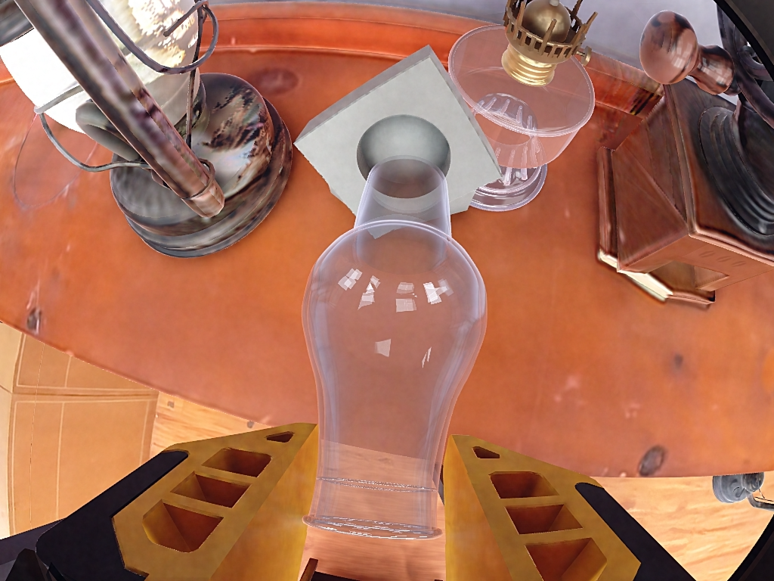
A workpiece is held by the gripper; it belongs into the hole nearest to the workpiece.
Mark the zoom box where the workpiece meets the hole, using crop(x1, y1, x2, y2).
crop(120, 70, 570, 520)
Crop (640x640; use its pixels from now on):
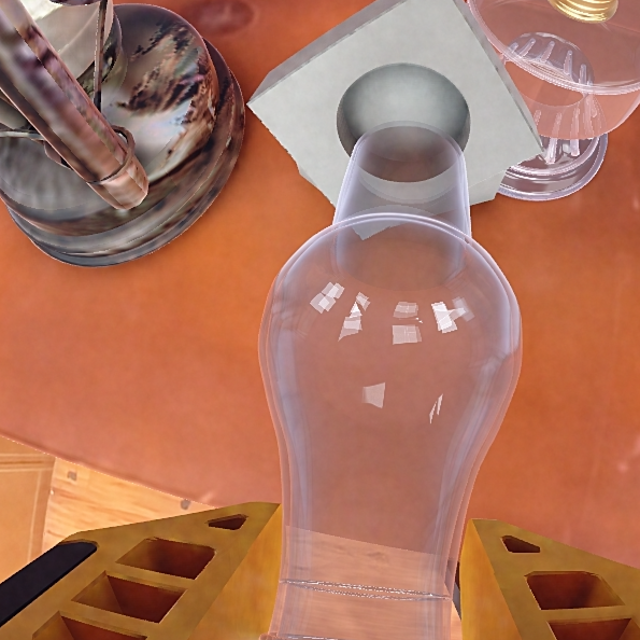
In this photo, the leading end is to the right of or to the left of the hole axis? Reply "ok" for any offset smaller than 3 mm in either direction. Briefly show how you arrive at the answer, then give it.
Leading end at [407, 164], hole at [403, 125]
Gap along the axis ≈ 7.4 mm
Pushed straight in, it lands at [409, 150]
Its miss has a component of 8.0 px to the right
Scale that way ≈ 4.01 px/mm
Offset = 8.0 / 4.01 = 2.0 mm
Answer: ok
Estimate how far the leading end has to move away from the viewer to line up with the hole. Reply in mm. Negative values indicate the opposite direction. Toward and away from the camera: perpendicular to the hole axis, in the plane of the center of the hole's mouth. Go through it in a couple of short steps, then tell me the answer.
Leading end at [407, 164], hole at [403, 125]
Gap along the axis ≈ 7.4 mm
Pushed straight in, it lands at [409, 150]
Its miss has a component of 23.8 px away from the viewer
Scale that way ≈ 3.53 px/mm
Offset = 23.8 / 3.53 = 6.7 mm
Answer: -6.7
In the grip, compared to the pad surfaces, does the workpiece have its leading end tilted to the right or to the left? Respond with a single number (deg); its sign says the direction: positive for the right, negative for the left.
1
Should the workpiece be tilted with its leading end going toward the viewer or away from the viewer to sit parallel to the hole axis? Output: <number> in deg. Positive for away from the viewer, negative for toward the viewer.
14
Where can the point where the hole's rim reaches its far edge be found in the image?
[398, 182]
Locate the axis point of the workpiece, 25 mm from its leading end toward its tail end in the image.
[400, 244]
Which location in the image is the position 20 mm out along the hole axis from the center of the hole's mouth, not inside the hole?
[399, 164]
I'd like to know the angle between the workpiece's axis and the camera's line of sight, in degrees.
43
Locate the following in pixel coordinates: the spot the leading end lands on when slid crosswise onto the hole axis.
[401, 139]
